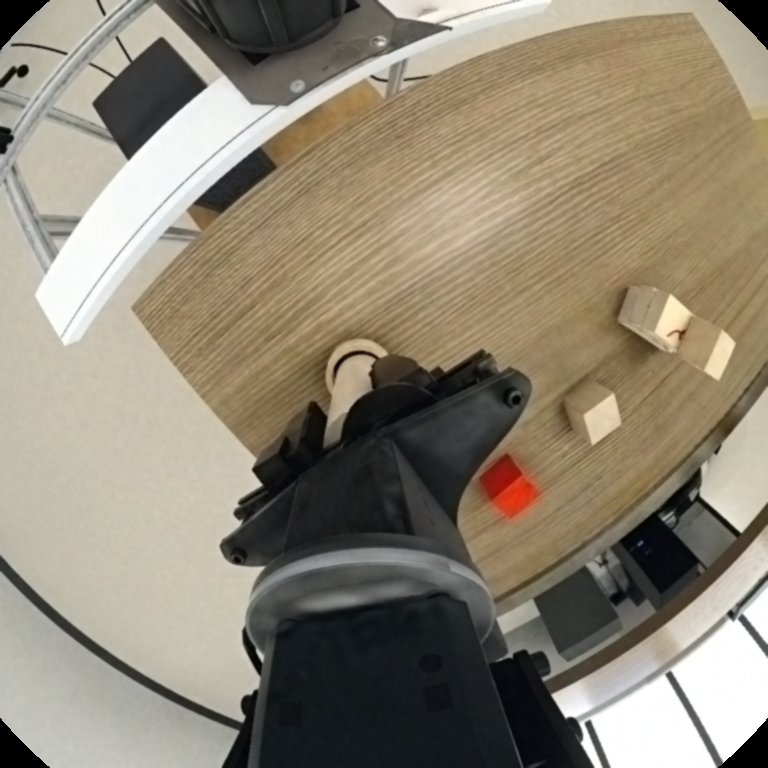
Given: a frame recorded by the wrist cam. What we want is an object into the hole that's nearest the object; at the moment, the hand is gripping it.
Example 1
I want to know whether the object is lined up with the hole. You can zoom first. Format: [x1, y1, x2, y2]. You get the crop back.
[290, 300, 410, 420]
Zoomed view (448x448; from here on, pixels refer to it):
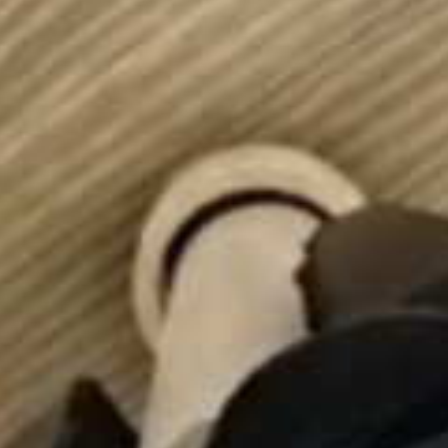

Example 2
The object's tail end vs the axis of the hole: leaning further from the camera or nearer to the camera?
Nearer

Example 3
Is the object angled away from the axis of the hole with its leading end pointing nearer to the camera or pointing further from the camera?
Further

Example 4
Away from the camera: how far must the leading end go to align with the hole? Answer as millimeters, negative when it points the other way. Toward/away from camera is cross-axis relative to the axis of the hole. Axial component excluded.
-0.1

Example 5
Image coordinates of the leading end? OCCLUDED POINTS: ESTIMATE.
(265, 294)

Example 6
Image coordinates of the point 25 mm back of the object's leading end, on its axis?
(268, 341)

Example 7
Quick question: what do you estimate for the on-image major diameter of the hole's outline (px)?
207 px

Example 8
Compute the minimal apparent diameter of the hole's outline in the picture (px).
195 px

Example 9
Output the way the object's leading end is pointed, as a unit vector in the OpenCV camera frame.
[-0.08, -0.27, 0.96]

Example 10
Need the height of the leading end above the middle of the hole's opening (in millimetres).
1.8 mm

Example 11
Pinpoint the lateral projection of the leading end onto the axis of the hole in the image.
(261, 294)

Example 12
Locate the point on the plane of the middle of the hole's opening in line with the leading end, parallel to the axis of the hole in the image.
(265, 291)
